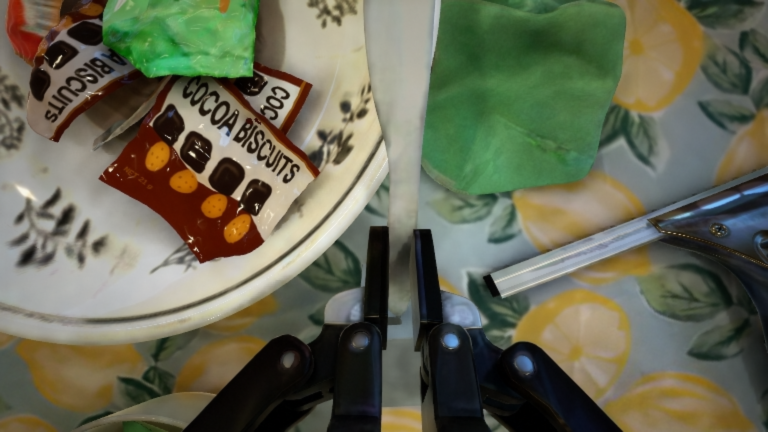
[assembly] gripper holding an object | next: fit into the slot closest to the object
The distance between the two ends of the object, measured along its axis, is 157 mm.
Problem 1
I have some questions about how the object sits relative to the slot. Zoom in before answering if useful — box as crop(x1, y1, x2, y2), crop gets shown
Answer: crop(340, 230, 460, 350)
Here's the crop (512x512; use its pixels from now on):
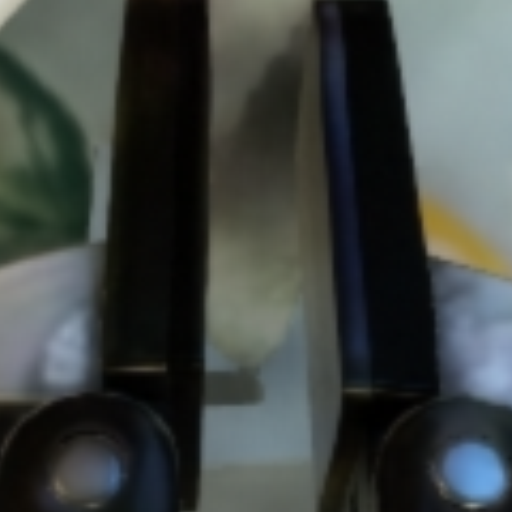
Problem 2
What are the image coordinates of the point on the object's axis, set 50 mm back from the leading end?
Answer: x=255, y=46
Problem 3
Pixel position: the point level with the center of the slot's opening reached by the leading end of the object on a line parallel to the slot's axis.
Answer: x=249, y=365
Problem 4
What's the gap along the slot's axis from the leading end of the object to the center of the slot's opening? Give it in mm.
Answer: 0 mm
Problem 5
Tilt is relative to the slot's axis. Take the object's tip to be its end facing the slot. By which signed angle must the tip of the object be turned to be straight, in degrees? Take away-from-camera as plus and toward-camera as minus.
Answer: -10°
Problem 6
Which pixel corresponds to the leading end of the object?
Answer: x=249, y=363
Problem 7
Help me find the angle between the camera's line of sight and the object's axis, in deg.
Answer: 32°
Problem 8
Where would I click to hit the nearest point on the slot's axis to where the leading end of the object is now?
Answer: x=193, y=387
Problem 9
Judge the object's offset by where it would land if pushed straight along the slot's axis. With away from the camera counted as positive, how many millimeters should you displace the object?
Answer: -3 mm
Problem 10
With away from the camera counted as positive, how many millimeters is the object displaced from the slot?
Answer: 3 mm
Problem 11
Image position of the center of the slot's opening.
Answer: x=193, y=389
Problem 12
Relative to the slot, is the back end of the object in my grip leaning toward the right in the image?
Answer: Yes
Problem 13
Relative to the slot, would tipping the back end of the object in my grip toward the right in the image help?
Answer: No
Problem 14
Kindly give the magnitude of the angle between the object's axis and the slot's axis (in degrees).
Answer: 11°
